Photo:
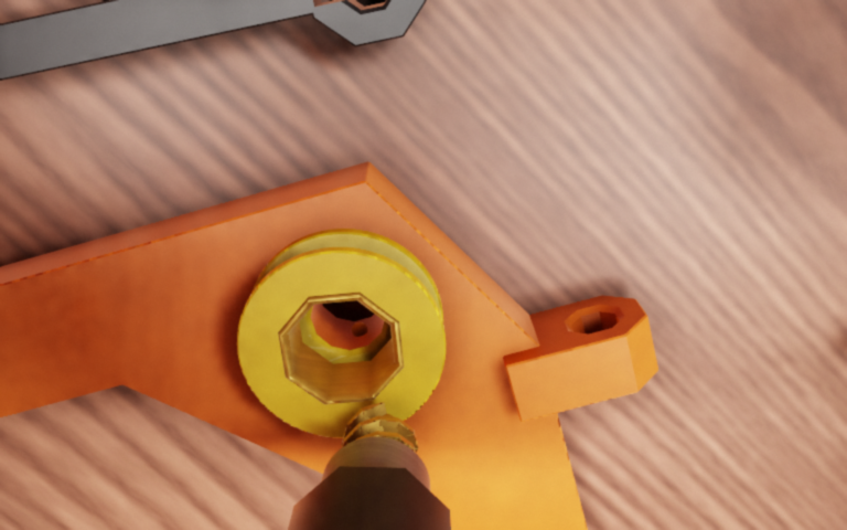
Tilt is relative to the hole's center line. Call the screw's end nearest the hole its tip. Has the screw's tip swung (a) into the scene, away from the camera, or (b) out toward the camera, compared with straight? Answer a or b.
a
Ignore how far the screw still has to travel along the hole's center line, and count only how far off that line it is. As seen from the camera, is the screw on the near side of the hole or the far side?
far
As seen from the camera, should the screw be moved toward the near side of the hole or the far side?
near
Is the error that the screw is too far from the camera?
Yes
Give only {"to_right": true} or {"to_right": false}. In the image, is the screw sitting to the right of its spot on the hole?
{"to_right": true}
